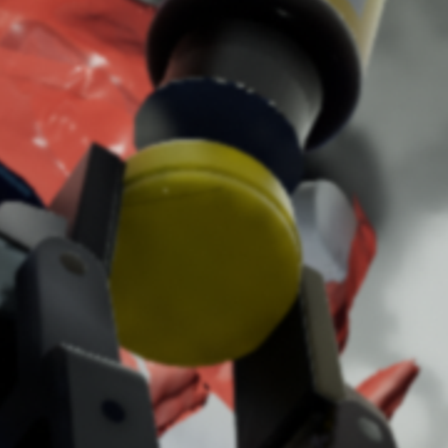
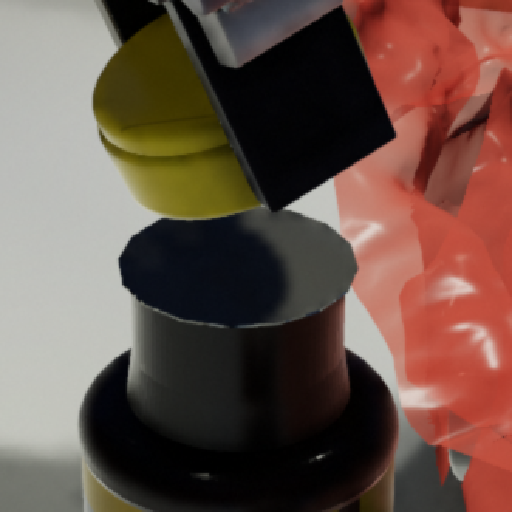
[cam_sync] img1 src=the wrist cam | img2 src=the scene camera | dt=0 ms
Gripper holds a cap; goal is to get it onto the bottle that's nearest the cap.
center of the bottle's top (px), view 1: [216, 150]
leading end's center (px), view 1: [190, 234]
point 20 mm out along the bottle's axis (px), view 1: [187, 219]
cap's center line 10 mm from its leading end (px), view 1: [189, 263]
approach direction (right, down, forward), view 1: [0.27, -0.57, 0.78]
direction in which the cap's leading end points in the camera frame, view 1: [0.00, -0.37, 0.93]
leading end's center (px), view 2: [251, 135]
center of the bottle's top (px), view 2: [238, 263]
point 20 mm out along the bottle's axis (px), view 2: [237, 145]
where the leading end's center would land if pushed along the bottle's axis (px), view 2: [251, 250]
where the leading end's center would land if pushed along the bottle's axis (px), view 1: [218, 166]

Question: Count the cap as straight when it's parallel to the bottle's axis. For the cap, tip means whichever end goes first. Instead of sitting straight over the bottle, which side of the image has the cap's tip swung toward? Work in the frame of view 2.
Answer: Right

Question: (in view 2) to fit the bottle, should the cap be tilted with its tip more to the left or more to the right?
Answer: left

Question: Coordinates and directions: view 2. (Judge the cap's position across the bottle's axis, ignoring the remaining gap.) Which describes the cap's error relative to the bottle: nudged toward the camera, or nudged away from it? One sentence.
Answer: It's nudged away from the camera.

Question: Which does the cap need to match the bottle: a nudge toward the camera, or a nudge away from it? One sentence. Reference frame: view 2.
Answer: It needs a nudge toward the camera.

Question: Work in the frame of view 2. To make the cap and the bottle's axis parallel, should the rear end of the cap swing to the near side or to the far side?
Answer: far side

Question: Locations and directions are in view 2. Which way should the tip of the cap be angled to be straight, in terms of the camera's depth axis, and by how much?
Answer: Toward the camera, 4°
